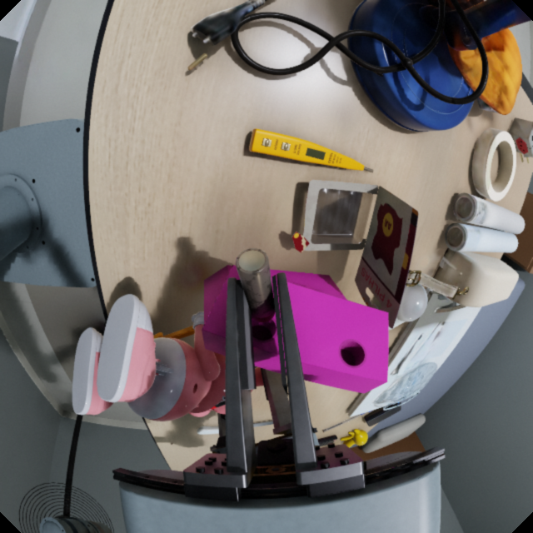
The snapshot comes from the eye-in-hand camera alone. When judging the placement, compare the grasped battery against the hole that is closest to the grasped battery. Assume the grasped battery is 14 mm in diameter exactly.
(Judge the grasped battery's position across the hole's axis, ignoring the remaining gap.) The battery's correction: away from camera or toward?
Toward the camera.
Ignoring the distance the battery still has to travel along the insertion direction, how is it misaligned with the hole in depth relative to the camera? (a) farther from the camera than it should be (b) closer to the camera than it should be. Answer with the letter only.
a
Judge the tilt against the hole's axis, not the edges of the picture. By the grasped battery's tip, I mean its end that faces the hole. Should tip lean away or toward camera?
toward
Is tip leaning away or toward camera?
away
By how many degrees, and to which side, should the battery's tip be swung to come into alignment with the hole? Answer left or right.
12 degrees, left
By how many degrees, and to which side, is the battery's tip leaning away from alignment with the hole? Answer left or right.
12 degrees, right
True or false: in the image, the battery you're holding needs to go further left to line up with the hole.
False
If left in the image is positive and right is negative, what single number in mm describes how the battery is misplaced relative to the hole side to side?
+2 mm
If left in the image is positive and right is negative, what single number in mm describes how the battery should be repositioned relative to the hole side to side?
-2 mm
